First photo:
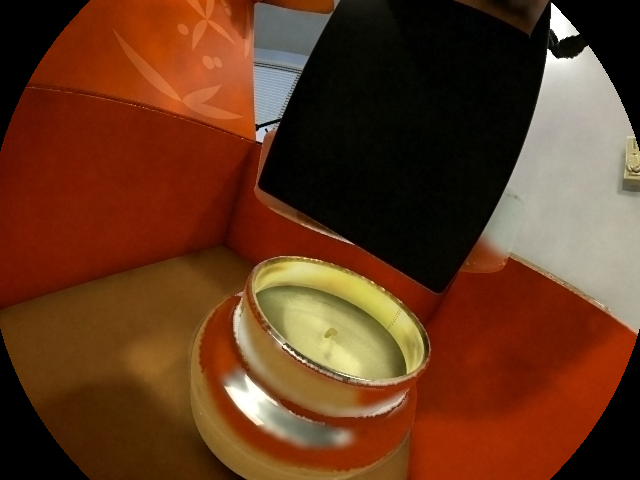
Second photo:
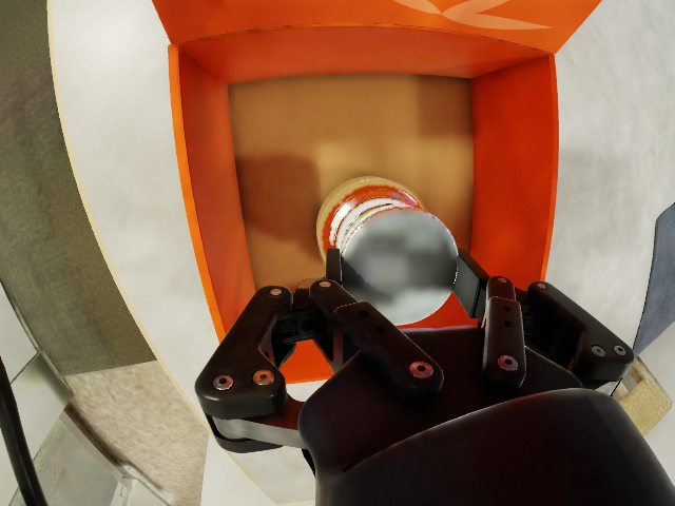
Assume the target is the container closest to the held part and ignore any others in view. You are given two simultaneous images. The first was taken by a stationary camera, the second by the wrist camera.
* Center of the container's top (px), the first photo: (347, 304)
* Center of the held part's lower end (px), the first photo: (384, 212)
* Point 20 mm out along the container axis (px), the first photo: (378, 243)
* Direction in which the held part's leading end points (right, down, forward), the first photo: [-0.20, 0.92, 0.34]
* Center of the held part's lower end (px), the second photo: (397, 263)
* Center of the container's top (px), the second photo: (386, 249)
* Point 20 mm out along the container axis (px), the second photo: (396, 260)
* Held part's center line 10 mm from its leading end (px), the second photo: (400, 267)
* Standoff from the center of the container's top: 28.1 mm
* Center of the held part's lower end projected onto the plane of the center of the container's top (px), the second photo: (383, 247)
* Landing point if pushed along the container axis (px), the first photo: (340, 303)
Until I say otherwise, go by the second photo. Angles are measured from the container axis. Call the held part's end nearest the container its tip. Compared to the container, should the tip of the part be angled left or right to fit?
Left.
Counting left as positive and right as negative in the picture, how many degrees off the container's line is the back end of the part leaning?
8°
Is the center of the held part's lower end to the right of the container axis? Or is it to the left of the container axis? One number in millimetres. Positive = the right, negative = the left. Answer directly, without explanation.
-2.1
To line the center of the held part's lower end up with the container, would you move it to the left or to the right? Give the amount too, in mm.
Right, 2.1 mm
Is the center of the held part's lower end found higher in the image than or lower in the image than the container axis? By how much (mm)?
Higher, 1.8 mm
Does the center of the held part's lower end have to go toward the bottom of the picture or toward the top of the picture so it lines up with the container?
Down
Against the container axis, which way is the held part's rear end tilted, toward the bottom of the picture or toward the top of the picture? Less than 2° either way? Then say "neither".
Up
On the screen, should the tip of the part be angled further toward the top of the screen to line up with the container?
Yes
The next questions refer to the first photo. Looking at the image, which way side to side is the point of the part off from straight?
Right
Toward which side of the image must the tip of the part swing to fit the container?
Left
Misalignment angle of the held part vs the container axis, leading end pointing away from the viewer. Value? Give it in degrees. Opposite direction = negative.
7
